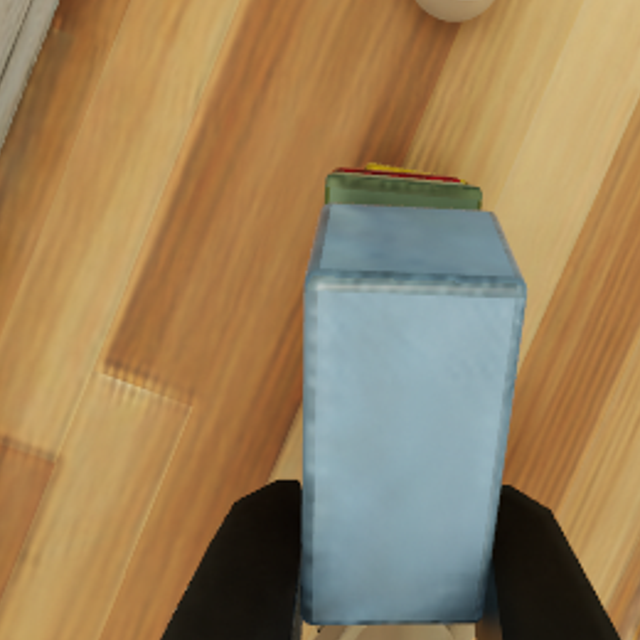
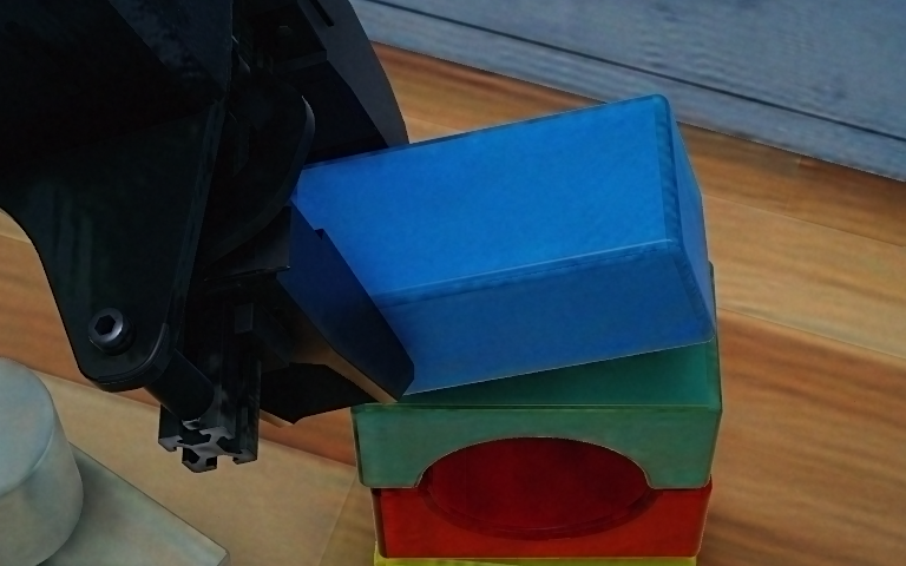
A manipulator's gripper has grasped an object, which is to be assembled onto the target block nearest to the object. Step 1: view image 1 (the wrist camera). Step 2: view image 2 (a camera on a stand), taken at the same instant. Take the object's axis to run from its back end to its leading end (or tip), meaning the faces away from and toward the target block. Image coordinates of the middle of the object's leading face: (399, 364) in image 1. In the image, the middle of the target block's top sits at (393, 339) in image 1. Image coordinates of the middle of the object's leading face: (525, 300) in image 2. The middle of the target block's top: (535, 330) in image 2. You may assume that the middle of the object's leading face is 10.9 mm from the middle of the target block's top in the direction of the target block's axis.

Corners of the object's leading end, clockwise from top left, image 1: (320, 199), (497, 208), (464, 499), (315, 498)
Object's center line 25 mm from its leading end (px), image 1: (403, 456)
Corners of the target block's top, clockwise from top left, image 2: (356, 254), (712, 254), (723, 411), (350, 410)
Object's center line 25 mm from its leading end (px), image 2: (481, 216)
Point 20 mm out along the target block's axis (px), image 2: (538, 264)
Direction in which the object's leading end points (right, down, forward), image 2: [0.29, 0.51, 0.81]
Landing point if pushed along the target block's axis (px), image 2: (524, 335)
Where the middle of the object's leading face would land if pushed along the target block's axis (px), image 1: (397, 349)

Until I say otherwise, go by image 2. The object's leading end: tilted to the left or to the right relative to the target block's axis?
Right

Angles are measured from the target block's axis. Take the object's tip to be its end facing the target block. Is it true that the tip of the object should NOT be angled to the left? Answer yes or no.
no

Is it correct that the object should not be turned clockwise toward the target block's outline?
No

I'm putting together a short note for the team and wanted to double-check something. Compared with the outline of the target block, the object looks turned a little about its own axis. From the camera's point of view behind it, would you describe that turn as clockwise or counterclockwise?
Counterclockwise

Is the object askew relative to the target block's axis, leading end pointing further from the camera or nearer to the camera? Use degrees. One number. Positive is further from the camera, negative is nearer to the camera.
1.1

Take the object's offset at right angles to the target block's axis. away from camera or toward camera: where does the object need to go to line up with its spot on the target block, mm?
away from camera, 1.0 mm

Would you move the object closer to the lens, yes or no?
No

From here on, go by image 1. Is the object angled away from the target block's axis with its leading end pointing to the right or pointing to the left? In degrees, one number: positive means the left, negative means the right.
-1.2
